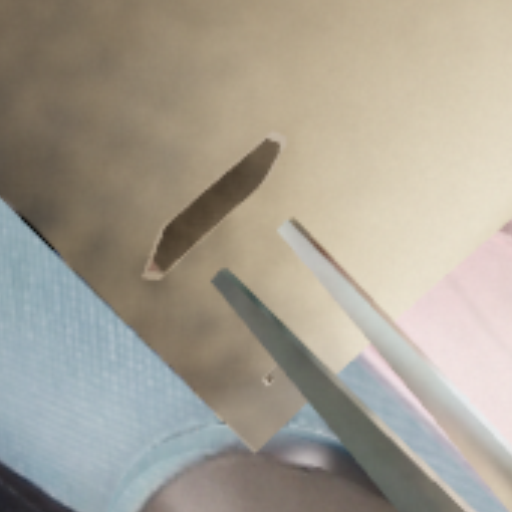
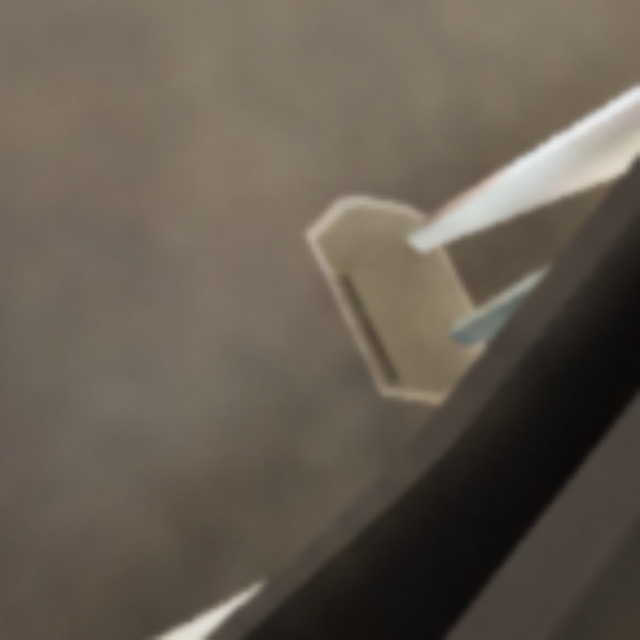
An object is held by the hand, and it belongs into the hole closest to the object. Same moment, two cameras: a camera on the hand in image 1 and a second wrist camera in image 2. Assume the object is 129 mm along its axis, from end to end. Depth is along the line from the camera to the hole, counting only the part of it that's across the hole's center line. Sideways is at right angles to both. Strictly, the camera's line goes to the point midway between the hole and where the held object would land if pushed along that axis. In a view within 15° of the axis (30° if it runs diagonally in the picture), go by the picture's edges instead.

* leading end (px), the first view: x=250, y=247
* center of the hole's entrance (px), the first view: x=213, y=206
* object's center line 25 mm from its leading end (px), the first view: x=438, y=451
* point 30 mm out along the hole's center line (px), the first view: x=444, y=442
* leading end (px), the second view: x=438, y=287
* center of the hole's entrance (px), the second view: x=405, y=304
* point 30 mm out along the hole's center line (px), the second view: x=586, y=195
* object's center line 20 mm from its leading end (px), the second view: x=551, y=231
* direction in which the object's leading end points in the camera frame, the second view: [-0.43, 0.29, 0.86]
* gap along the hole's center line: 5 mm
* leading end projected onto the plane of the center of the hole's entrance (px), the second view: x=410, y=303
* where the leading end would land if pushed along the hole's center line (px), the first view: x=212, y=208
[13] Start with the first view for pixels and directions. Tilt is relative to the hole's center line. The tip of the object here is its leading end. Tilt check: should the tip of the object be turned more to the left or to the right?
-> left
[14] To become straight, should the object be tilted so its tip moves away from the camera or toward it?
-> It should be tilted so its tip moves toward the camera.
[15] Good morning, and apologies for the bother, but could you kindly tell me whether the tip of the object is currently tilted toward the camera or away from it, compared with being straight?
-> Away
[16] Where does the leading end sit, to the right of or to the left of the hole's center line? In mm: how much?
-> 0 mm
